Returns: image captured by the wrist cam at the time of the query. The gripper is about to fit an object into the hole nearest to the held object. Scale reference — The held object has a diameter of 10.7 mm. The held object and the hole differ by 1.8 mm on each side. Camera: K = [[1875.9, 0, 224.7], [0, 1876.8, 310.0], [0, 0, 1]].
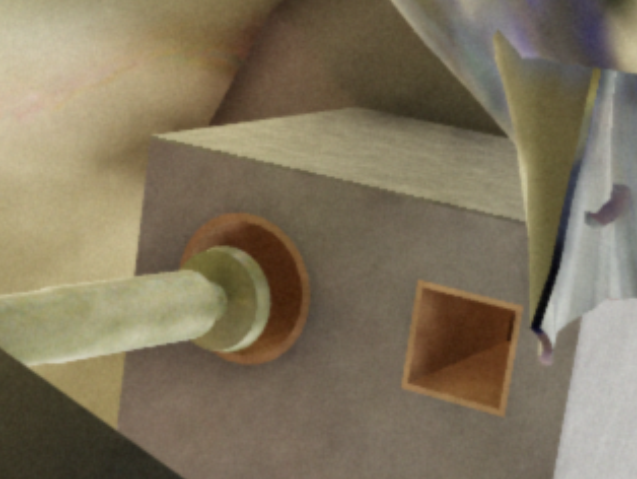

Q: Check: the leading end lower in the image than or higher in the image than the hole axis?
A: Lower

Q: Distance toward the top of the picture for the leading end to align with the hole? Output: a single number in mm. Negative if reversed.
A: 1

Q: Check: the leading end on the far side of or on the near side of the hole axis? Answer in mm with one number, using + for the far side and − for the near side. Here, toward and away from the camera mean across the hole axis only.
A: -2

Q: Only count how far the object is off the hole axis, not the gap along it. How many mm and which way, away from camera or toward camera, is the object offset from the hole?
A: 2 mm toward the camera.

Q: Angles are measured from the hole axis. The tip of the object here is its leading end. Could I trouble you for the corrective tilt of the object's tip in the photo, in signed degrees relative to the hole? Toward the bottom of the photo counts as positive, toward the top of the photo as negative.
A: -4°

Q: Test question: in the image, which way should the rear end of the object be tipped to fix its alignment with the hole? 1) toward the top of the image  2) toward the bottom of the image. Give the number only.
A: 2

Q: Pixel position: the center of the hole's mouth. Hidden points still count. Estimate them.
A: (242, 289)

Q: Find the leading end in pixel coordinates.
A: (234, 297)

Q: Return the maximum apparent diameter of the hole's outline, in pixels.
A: 137 px

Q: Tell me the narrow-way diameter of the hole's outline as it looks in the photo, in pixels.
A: 115 px

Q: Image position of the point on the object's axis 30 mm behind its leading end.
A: (56, 324)

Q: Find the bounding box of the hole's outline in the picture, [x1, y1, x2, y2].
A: [185, 221, 302, 355]

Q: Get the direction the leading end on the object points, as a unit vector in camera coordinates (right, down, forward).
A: [0.53, -0.09, 0.84]

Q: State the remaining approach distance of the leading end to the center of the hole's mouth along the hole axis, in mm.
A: 5 mm

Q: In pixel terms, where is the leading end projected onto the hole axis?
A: (216, 296)

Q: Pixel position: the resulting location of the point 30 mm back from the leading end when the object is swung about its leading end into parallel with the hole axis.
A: (60, 347)
